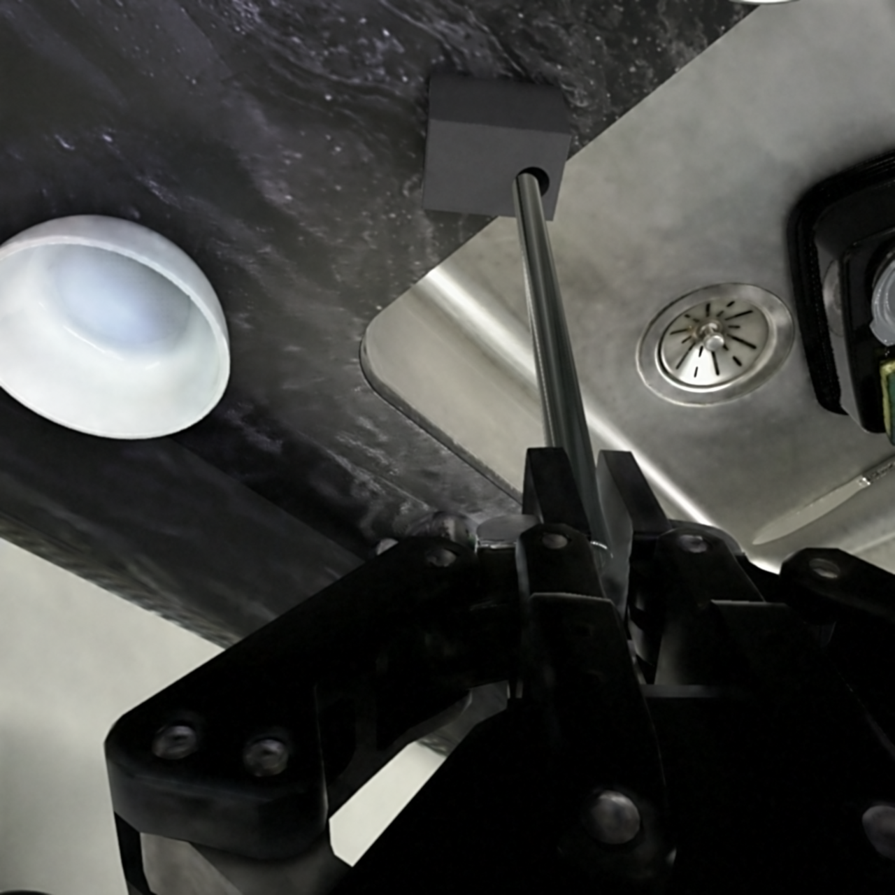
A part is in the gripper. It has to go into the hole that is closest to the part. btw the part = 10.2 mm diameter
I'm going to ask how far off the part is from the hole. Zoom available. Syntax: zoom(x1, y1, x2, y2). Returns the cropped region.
zoom(450, 110, 570, 230)
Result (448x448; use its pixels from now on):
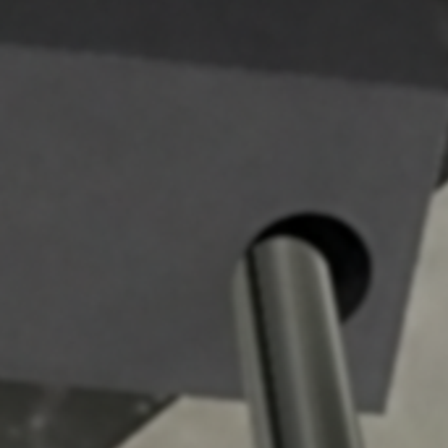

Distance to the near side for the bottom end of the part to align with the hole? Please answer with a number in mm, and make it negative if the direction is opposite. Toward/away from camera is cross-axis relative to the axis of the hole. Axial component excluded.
-2.6

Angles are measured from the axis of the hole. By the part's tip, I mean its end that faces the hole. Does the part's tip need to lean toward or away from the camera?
It needs to lean toward the camera.

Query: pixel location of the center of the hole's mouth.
(305, 275)

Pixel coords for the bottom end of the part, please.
(280, 285)

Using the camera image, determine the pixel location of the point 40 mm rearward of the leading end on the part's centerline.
(304, 427)

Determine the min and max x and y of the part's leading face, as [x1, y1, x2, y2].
[232, 237, 329, 333]

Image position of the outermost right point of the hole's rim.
(372, 263)

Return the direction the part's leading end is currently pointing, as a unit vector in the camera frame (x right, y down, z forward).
[0.02, -0.59, 0.81]

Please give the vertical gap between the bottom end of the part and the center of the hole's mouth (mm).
6.4 mm

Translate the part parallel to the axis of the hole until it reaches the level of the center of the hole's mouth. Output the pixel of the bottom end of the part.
(276, 257)
